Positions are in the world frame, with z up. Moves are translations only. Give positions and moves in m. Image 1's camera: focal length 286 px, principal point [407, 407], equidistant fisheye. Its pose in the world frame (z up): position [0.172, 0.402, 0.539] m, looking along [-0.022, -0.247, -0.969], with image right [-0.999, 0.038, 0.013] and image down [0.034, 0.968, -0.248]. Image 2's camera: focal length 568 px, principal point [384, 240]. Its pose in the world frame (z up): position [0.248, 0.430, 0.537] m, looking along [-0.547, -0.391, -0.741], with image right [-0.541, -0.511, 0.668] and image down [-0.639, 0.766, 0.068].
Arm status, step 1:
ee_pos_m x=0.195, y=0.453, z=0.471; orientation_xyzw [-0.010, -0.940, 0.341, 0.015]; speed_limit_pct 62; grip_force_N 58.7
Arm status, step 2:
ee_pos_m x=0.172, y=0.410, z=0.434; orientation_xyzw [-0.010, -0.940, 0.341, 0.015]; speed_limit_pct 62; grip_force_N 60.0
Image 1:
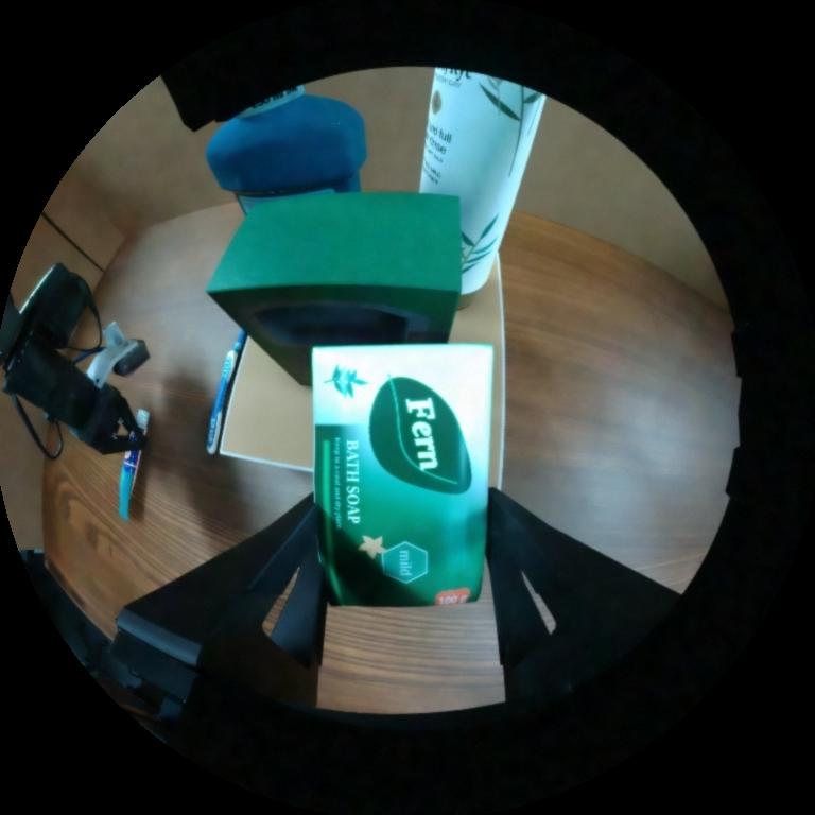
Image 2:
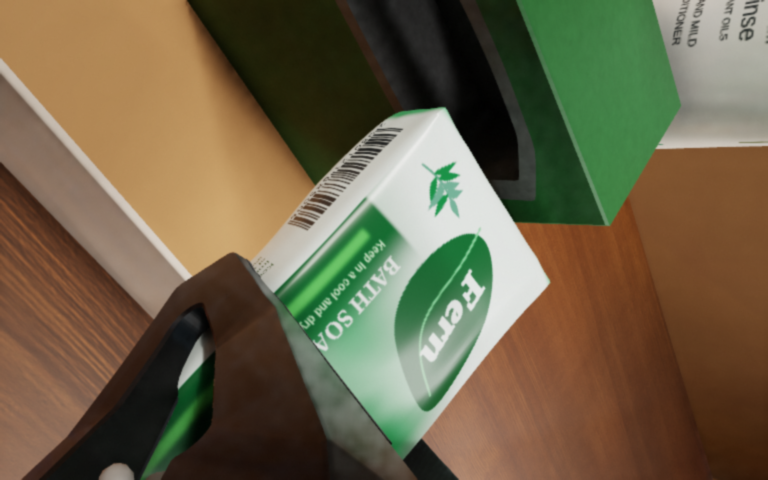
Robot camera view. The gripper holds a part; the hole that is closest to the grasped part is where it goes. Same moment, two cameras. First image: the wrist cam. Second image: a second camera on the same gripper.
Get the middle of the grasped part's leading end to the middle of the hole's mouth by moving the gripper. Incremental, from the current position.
x=0.026, y=-0.011, z=-0.003

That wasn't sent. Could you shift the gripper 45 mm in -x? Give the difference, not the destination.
x=-0.045, y=0.000, z=0.000
